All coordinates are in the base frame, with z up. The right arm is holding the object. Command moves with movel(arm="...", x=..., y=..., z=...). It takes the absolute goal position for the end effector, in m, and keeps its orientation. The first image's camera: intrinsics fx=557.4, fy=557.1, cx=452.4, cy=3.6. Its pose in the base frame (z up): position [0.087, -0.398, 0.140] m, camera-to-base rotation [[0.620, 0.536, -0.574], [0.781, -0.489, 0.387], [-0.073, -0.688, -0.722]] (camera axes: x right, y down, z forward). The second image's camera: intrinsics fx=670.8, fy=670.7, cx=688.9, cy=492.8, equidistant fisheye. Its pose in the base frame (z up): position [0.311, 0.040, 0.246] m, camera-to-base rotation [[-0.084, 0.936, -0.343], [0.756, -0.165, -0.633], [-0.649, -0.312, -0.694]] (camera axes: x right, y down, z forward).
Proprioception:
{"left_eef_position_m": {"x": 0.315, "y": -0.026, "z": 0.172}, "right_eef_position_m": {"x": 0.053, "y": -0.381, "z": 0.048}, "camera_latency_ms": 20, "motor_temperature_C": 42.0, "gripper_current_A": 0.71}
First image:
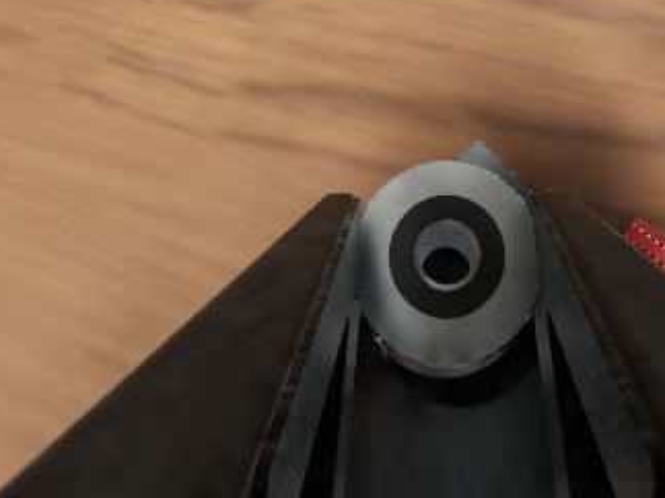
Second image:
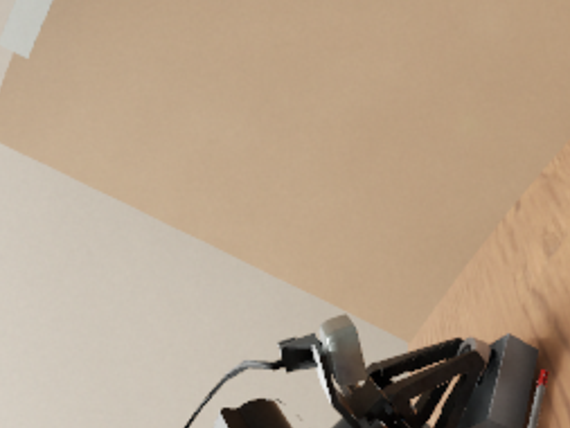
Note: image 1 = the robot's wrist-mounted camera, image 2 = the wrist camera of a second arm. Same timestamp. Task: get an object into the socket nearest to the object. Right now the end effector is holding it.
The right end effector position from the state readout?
{"x": 0.053, "y": -0.381, "z": 0.048}
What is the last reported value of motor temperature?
42.0 C
